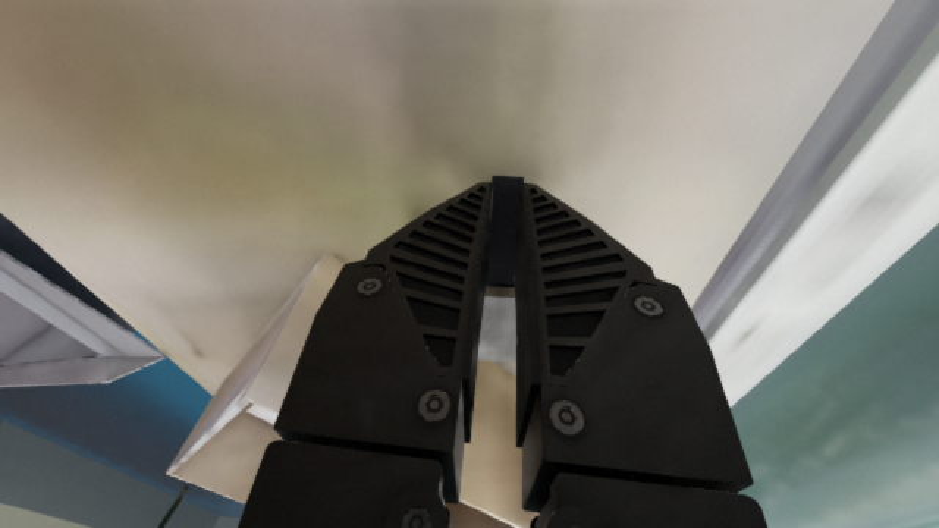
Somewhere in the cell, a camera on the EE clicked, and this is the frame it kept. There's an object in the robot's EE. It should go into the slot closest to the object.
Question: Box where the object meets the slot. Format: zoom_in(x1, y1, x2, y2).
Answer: zoom_in(410, 180, 560, 330)
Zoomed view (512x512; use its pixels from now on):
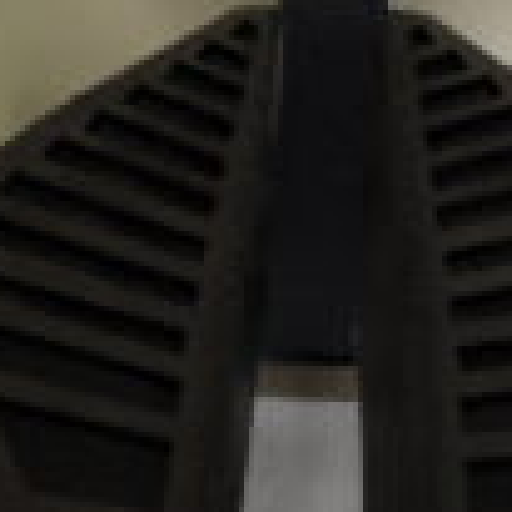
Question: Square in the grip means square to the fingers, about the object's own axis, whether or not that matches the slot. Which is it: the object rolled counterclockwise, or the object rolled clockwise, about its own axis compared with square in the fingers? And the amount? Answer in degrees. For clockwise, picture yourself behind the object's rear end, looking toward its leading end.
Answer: Clockwise, 9°
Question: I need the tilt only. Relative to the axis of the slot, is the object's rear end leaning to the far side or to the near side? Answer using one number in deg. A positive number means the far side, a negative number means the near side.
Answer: 15
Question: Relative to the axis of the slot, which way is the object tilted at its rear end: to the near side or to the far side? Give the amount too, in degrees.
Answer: Far side, 15°
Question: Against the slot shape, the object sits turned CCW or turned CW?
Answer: CW
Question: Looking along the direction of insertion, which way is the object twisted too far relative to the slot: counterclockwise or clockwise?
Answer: clockwise
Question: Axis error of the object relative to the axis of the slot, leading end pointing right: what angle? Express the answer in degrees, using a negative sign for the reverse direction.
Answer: -1
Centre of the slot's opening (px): x=306, y=355
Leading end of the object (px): x=308, y=349
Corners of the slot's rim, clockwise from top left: x=256, y=346, x=355, y=349, x=356, y=365, x=255, y=362
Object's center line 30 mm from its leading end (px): x=328, y=71
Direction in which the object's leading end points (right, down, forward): [-0.02, 0.90, 0.43]
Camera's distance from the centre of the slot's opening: 11.4 cm
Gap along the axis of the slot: 1.3 mm
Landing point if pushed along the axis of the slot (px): x=307, y=358
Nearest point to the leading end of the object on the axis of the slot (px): x=306, y=346
